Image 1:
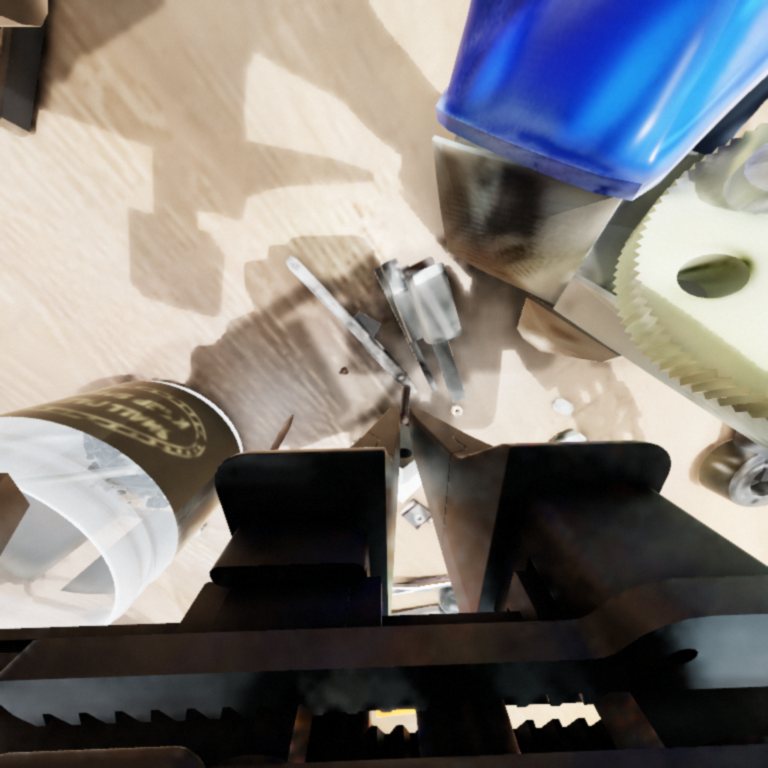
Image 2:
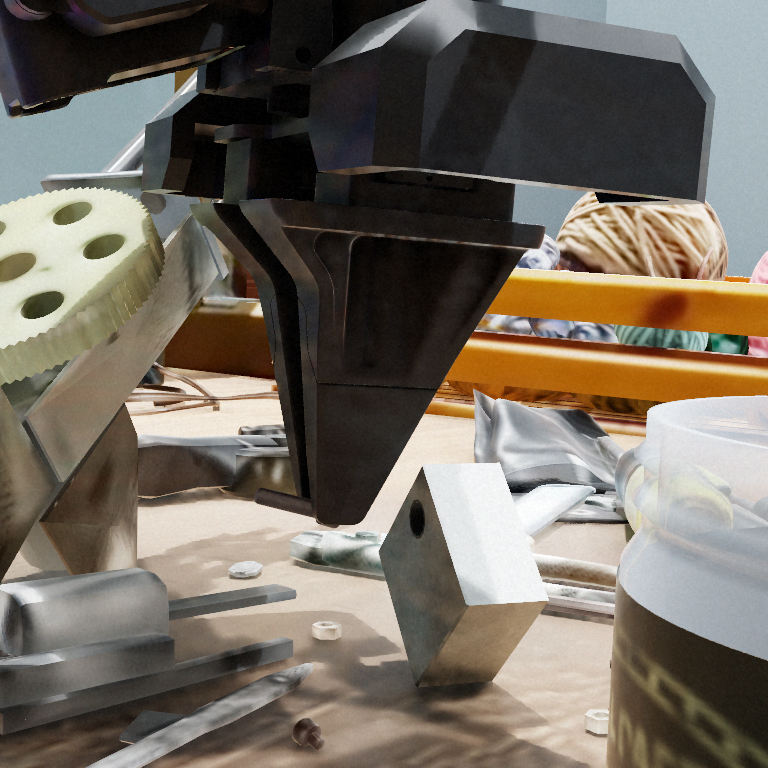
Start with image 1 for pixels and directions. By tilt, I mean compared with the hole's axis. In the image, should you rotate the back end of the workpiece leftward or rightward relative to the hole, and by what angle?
Leftward, 4°

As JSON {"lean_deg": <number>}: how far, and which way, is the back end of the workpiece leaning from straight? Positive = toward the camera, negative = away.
{"lean_deg": 14}

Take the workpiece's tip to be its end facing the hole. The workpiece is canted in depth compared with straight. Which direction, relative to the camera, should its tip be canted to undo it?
Toward the camera

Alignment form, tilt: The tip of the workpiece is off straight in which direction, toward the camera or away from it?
The tip is off straight by 14° away from the camera.

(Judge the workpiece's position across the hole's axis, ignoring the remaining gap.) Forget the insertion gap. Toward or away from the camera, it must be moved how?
Away from the camera

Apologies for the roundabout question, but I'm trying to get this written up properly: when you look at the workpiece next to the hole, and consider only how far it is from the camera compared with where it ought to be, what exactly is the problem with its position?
It's too close to the camera

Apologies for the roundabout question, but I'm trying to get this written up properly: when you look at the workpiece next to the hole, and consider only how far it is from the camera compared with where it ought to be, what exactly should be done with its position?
Move it farther from the camera
